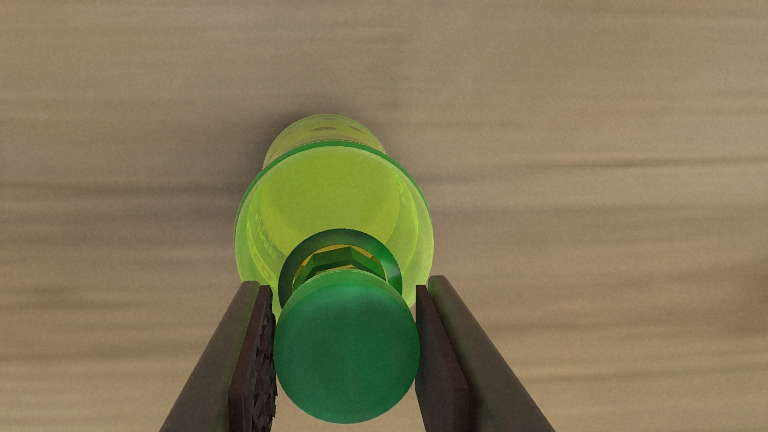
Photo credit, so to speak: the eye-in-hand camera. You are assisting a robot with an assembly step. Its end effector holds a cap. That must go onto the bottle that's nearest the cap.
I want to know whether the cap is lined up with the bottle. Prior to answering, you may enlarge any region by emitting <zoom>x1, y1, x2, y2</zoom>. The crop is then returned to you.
<zoom>250, 192, 490, 432</zoom>
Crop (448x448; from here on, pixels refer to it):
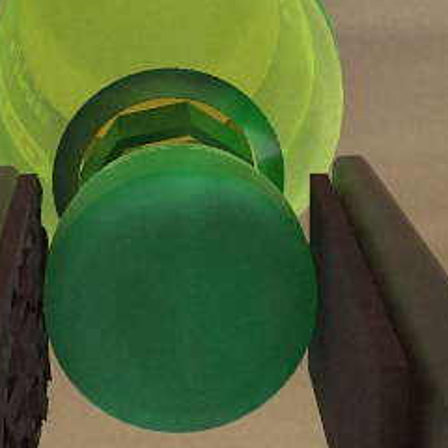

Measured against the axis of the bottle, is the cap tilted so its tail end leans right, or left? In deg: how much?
0 degrees

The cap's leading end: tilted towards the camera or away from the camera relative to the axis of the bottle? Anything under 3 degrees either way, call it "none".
away

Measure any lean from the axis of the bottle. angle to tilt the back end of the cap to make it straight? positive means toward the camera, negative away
-4°
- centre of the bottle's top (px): [173, 215]
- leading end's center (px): [177, 263]
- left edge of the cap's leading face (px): [53, 280]
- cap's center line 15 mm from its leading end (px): [182, 308]
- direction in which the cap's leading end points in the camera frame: [-0.09, -0.15, 0.99]
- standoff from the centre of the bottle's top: 15.1 mm
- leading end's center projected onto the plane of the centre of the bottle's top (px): [172, 218]
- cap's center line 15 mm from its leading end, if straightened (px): [184, 318]
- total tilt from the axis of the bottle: 4 degrees
